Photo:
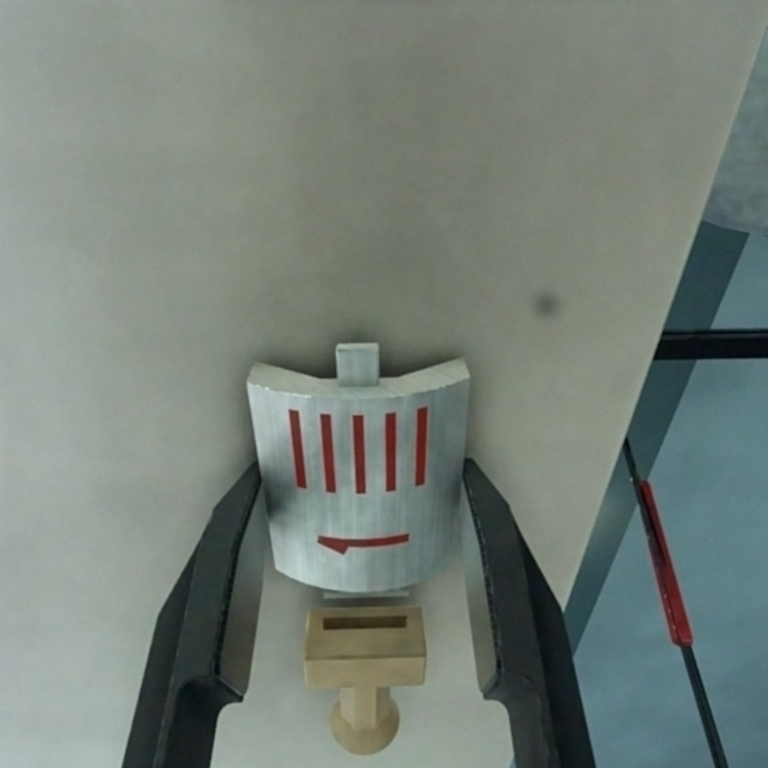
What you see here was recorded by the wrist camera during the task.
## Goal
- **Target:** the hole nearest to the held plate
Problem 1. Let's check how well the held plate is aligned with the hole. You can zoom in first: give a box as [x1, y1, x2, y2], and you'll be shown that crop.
[170, 300, 560, 690]
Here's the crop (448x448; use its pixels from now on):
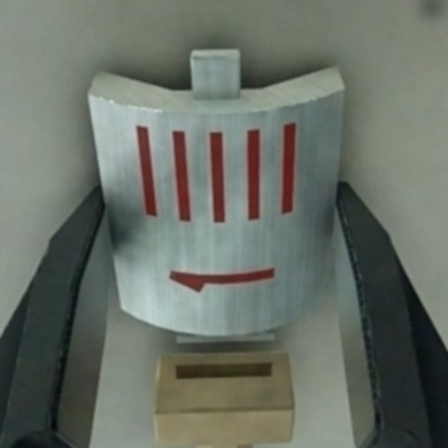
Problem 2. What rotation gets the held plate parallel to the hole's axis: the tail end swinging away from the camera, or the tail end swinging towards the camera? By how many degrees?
1.2 degrees away
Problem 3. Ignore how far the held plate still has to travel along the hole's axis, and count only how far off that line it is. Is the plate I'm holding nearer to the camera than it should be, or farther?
It's farther than it should be.
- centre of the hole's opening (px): (224, 370)
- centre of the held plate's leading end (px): (225, 336)
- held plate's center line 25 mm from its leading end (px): (222, 262)
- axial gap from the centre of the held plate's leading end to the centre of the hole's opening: 10.2 mm
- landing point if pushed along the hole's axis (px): (225, 364)
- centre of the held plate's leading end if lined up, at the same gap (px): (224, 342)
